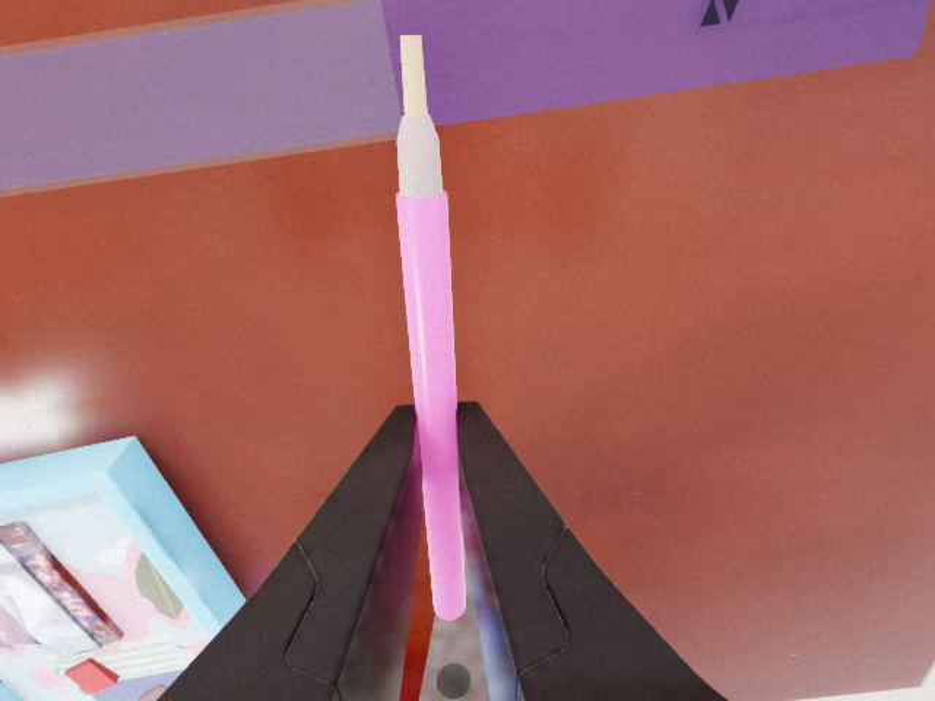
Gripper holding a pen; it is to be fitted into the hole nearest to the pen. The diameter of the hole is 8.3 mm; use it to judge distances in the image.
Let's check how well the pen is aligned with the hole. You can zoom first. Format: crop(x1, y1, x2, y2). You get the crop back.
crop(370, 461, 610, 701)
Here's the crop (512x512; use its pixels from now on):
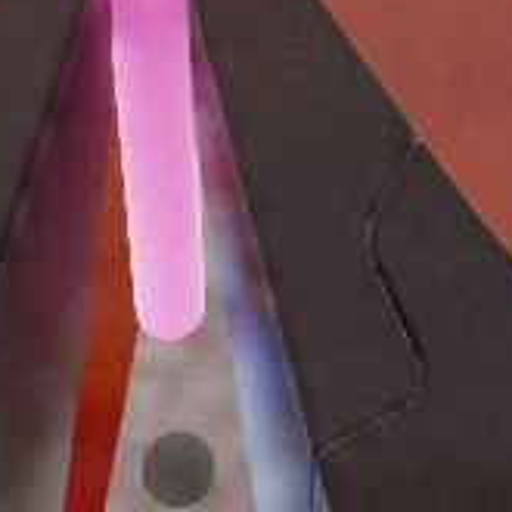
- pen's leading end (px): (170, 307)
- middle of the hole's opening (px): (178, 468)
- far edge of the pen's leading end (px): (169, 276)
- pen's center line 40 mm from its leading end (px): (149, 6)
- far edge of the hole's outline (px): (176, 430)
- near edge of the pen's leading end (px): (171, 339)
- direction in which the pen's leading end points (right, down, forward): [0.03, 0.88, 0.47]

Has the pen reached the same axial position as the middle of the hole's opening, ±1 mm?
no
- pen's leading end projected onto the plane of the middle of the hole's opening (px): (176, 444)

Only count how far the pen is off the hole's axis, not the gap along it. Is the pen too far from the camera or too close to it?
Too far from the camera, by 3 mm.

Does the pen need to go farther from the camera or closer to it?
Closer to the camera, by 3 mm.

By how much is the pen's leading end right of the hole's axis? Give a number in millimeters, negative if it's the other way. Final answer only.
0

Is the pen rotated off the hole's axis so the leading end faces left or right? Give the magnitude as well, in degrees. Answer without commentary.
right, 1°
